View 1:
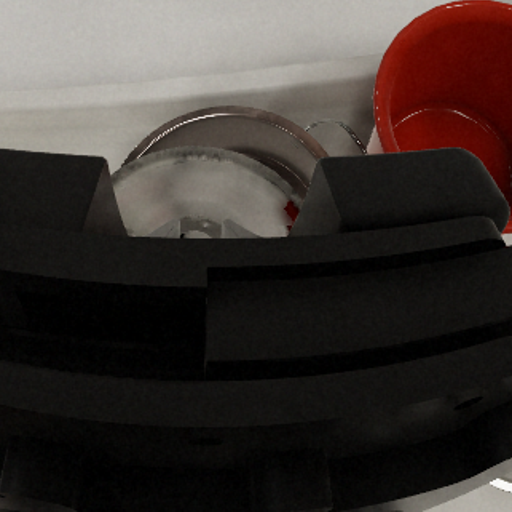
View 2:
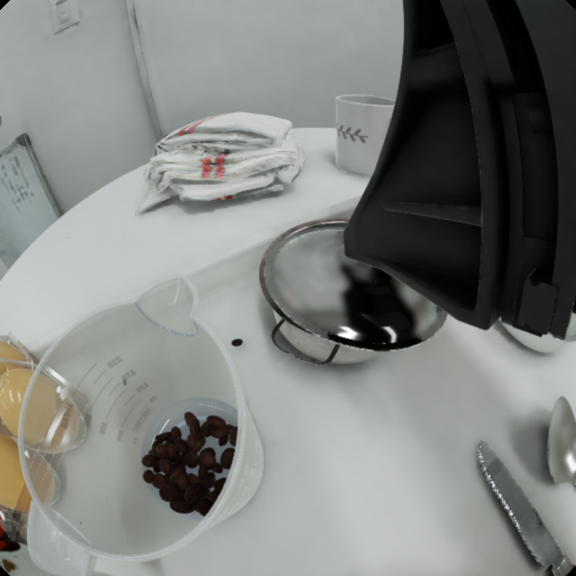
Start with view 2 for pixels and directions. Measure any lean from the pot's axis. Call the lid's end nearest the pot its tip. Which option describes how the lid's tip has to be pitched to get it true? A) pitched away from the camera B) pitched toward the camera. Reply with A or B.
A

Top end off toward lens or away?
away

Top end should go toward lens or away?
toward

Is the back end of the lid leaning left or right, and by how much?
Right, 5°

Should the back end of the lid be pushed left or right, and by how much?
Left, 5°

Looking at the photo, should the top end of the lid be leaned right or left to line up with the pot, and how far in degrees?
Left, 5°

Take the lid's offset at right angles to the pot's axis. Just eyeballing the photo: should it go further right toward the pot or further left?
It should go further left.

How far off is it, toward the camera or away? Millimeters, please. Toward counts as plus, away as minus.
+20 mm

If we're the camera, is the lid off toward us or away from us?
toward us
